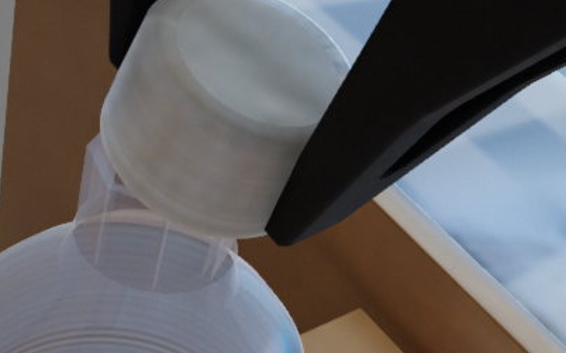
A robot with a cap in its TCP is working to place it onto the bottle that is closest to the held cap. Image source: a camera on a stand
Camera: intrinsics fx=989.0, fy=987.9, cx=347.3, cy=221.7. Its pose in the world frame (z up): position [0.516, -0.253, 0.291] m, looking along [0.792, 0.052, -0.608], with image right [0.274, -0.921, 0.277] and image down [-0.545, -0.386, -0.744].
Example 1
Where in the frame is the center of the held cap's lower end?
(203, 157)
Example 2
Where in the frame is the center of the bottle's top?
(171, 159)
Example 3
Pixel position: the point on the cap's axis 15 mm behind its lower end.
(247, 82)
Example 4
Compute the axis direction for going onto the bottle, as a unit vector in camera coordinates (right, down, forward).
[-0.28, 0.74, 0.61]
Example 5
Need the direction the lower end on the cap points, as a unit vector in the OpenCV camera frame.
[-0.46, 0.57, 0.68]
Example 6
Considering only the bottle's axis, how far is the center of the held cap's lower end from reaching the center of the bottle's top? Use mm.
8.5 mm
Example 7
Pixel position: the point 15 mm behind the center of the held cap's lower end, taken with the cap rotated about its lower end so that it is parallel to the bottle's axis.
(226, 63)
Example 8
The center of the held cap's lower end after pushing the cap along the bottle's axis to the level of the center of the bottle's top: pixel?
(192, 205)
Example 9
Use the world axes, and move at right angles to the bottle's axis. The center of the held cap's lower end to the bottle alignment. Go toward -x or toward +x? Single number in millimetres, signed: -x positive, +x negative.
-7.9
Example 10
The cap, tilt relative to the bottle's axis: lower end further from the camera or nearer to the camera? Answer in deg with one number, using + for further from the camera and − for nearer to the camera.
9
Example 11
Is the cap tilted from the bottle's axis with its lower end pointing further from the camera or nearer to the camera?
Further
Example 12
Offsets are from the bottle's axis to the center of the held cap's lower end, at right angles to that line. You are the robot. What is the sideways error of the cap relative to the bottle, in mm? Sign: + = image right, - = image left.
+4.3 mm
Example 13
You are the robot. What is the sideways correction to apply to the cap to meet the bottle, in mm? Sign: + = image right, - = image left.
-4.3 mm
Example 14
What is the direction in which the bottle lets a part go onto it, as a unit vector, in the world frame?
[0.00, 0.00, -1.00]
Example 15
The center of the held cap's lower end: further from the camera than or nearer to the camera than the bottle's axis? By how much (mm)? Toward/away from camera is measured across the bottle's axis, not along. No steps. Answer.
Nearer, 9.4 mm
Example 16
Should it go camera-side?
No.
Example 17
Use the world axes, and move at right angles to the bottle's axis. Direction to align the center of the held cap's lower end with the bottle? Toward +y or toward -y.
+y
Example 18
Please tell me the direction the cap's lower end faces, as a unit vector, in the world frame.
[0.10, 0.24, -0.97]
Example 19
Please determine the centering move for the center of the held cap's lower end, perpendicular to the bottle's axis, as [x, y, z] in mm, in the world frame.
[7.9, 6.7, 0.0]
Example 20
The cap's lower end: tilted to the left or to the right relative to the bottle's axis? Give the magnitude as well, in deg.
Left, 12°
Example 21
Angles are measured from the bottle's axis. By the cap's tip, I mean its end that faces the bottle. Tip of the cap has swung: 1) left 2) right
1
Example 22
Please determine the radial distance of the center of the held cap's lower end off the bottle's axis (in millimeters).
10.4 mm
